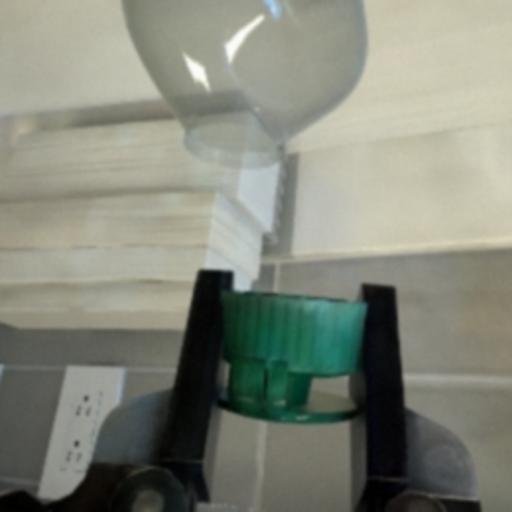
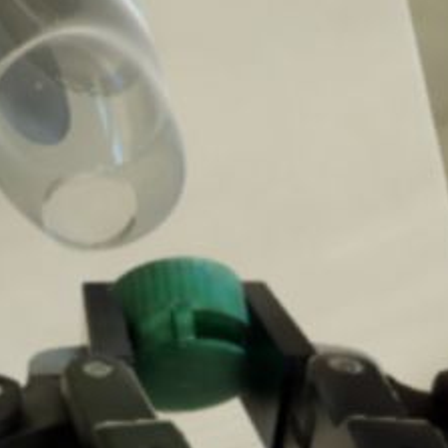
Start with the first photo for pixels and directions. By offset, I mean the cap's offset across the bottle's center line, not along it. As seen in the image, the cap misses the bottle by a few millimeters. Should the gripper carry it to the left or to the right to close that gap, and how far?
To the left, 15.8 mm

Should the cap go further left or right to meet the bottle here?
left

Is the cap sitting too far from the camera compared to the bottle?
No

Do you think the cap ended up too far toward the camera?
Yes

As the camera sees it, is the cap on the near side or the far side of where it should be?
the near side

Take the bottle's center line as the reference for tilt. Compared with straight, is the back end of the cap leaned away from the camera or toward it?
Away from the camera
